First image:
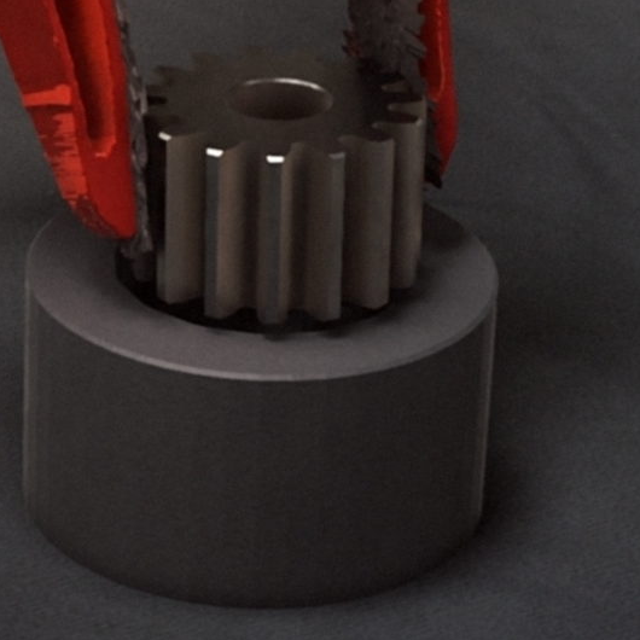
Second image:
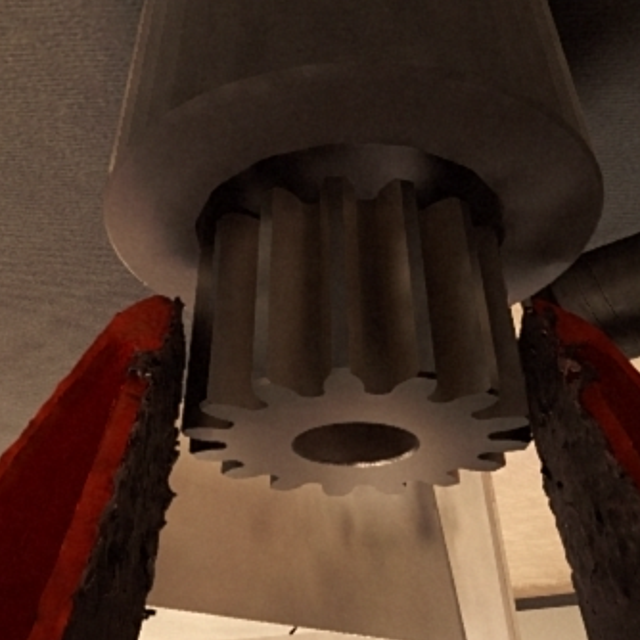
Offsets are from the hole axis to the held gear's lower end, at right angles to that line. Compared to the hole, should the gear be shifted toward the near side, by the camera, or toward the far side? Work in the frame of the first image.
Toward the far side, 3.0 mm.

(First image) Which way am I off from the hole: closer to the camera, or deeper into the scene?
Closer to the camera.

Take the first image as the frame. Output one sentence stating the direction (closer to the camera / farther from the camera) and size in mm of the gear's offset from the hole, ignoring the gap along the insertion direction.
The gear is 3.0 mm closer to the camera.

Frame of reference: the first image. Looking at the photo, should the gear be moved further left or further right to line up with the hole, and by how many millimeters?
Further left, 1.6 mm

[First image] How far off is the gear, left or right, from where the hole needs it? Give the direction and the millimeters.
1.6 mm right
